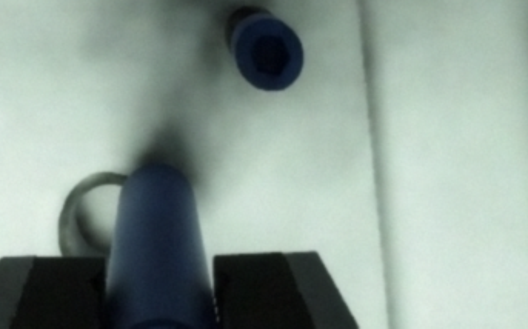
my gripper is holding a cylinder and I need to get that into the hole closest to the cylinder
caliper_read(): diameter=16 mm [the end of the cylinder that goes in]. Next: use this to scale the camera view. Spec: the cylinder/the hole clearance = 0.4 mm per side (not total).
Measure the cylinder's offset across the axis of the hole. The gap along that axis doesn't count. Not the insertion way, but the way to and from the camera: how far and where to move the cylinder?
7 mm farther from the camera
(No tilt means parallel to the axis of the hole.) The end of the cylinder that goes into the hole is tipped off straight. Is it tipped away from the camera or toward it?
away
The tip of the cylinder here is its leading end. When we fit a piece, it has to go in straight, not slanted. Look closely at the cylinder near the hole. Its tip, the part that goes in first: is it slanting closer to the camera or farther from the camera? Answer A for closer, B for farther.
B
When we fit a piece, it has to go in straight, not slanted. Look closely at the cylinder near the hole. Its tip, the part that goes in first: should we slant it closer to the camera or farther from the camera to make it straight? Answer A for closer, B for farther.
A
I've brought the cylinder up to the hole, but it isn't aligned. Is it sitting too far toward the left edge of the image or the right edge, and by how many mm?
The right edge, 9 mm
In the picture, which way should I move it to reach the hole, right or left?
left
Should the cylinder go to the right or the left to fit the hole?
It should go to the left.
